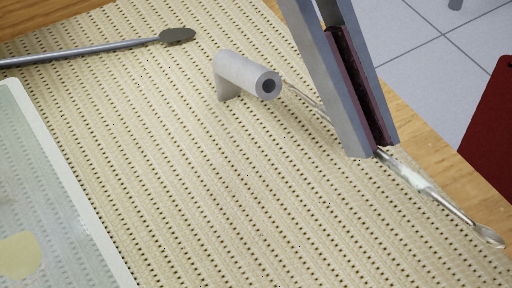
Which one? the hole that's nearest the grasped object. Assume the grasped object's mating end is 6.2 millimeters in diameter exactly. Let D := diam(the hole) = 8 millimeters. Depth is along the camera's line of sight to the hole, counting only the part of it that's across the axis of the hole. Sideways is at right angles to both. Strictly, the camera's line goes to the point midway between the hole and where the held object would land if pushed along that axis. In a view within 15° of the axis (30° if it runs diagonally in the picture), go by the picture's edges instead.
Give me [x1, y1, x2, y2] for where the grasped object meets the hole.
[220, 30, 320, 130]
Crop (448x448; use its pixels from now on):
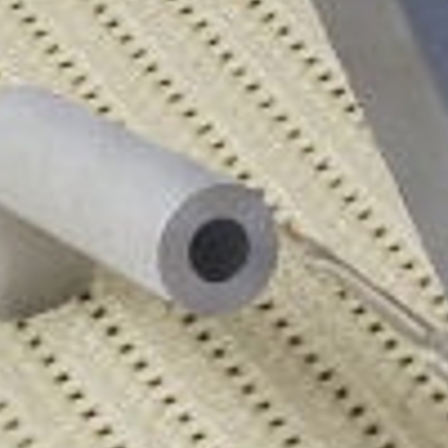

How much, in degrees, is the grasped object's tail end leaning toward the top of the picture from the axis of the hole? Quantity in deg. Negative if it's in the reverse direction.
-6

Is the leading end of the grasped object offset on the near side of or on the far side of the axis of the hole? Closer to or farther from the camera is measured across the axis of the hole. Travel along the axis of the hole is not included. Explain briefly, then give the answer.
Leading end at (276, 224), hole at (219, 250)
Gap along the axis ≈ 20.3 mm
Pushed straight in, it lands at (201, 187)
Its miss has a component of 44.6 px to the near side
Scale that way ≈ 7.5 px/mm
Offset = 44.6 / 7.5 = 5.9 mm
Answer: near side

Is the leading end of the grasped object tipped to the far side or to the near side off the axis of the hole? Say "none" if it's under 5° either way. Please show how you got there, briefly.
Leading end at (276, 224)
30 mm back along its center line: (409, 324)
If it were straight, that would be at (398, 285)
The difference has a component of 29.4 px to the far side
At about 8.04 px/mm, that's 29.4 / 8.04 = 3.7 mm
Its tail end leans asin(3.7 / 30) = 7° that way, so its leading end points to the near side
Answer: near side

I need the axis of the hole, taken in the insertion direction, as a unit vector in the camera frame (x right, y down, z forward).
[-0.41, -0.28, 0.87]

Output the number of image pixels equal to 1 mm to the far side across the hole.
7.4

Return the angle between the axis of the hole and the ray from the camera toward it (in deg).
28°

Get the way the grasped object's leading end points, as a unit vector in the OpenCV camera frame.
[-0.45, -0.41, 0.79]

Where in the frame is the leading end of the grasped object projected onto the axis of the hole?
(294, 289)
